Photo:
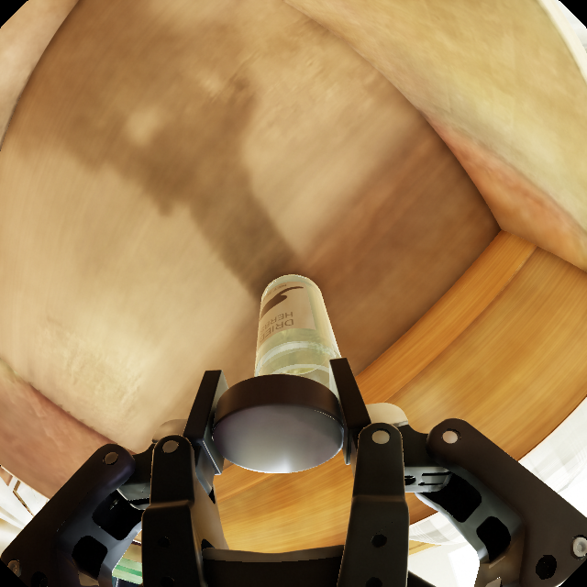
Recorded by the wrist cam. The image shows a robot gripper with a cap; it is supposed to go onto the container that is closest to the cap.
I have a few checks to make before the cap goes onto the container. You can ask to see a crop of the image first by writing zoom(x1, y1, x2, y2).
zoom(180, 230, 420, 470)
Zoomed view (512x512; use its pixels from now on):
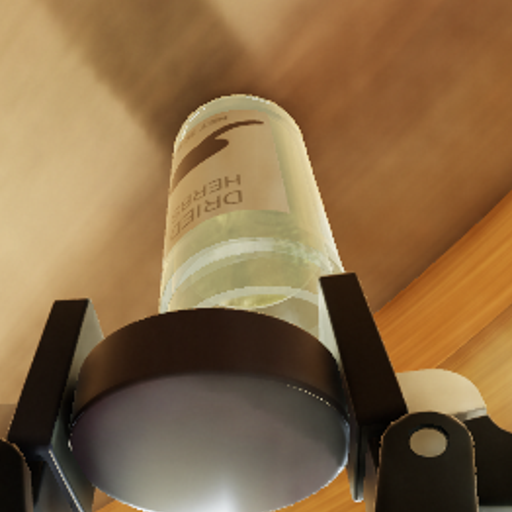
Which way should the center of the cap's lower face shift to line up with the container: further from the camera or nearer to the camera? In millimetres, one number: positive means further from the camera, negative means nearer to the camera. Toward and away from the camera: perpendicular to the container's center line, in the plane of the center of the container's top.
11
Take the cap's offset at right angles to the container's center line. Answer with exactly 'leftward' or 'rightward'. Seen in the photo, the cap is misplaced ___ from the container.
leftward
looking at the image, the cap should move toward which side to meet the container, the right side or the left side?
the right side
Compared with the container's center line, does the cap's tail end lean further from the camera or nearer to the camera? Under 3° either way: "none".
none
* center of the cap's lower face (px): (210, 400)
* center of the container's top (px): (260, 356)
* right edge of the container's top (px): (355, 347)
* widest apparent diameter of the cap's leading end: 266 px
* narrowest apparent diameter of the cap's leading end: 161 px
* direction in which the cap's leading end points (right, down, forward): [-0.06, -0.45, 0.89]
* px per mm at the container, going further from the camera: 3.2
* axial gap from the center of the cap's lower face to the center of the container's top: 19 mm
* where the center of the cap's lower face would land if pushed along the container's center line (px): (208, 323)
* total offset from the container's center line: 14 mm
